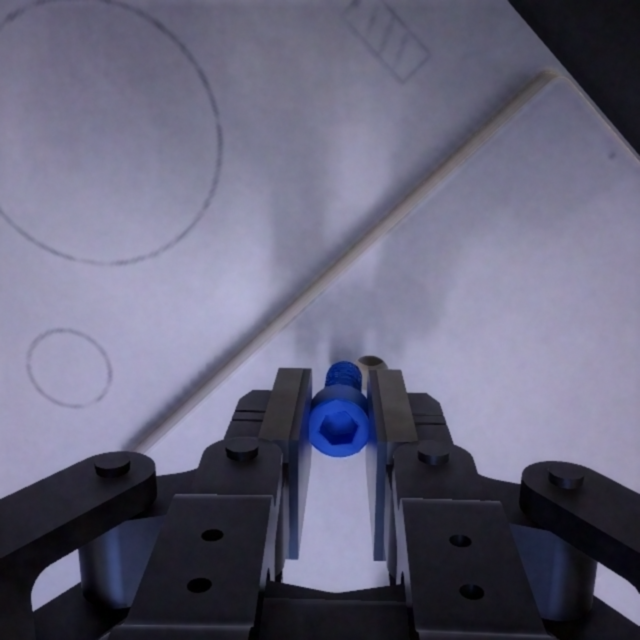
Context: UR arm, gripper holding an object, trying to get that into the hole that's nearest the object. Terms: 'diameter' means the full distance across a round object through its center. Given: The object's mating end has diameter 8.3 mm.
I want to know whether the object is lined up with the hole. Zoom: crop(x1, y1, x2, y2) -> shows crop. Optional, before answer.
crop(280, 320, 420, 460)
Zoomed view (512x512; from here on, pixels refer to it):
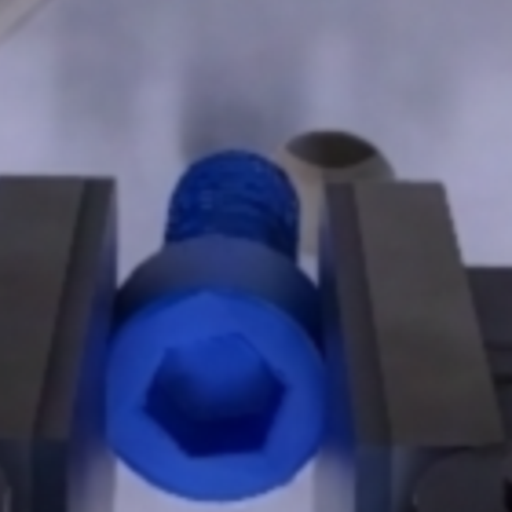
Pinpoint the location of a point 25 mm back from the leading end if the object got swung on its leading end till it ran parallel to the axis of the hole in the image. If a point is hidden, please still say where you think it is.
(210, 404)
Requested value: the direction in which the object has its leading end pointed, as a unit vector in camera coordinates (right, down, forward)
[0.08, -0.29, 0.95]
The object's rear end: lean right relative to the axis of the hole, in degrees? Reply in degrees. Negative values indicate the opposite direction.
0
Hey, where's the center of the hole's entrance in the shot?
(328, 195)
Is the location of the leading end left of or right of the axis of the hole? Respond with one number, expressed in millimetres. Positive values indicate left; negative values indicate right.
6
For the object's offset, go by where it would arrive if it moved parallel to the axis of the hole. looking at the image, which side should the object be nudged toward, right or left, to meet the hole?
right
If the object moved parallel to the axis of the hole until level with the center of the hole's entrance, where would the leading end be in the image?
(238, 178)
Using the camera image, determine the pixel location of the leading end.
(235, 209)
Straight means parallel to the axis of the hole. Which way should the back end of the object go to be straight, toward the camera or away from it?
Away from the camera, by 4°.
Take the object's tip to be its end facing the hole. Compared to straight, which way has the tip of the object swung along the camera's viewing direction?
Away from the camera
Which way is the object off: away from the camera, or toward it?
toward
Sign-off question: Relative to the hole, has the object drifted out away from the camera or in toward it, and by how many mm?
In toward the camera, 1 mm
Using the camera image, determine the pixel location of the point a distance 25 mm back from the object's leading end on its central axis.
(214, 374)
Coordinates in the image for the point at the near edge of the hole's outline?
(334, 132)
